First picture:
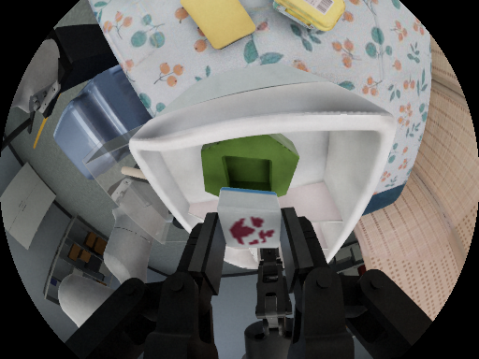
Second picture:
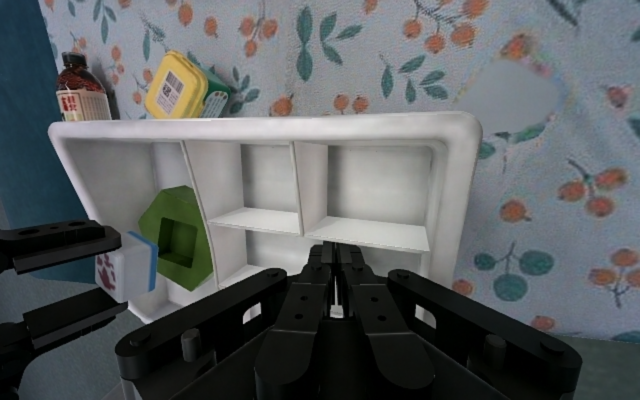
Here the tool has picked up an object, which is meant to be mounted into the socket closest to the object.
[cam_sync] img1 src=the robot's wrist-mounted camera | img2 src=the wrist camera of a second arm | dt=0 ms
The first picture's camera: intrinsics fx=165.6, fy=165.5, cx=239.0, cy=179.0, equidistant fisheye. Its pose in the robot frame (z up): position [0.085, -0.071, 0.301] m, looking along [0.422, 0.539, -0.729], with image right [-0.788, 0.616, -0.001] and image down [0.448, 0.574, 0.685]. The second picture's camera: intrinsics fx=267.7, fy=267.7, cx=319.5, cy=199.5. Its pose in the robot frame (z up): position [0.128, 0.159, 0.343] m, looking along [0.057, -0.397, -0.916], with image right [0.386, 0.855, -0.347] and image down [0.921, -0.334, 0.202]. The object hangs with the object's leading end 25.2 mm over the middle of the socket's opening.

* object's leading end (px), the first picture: (250, 208)
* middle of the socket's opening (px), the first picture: (248, 176)
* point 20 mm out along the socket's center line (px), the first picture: (250, 198)
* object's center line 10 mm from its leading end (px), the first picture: (251, 220)
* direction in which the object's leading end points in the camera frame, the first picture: [0.02, -0.52, 0.86]
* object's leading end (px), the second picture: (144, 259)
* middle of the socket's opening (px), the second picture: (175, 242)
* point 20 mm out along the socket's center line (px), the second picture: (148, 253)
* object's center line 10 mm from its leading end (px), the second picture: (125, 264)
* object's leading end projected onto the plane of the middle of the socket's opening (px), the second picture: (179, 244)
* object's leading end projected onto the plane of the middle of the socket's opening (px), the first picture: (249, 179)
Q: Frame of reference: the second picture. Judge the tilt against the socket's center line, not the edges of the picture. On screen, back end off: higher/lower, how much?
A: Higher, 7°
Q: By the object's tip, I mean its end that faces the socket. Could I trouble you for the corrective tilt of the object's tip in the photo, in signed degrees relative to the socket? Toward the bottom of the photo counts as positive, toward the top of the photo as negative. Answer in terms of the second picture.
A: -7°
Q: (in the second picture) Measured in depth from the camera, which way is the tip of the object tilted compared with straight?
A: Toward the camera
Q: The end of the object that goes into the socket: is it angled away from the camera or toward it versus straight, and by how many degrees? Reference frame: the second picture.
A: Toward the camera, 10°
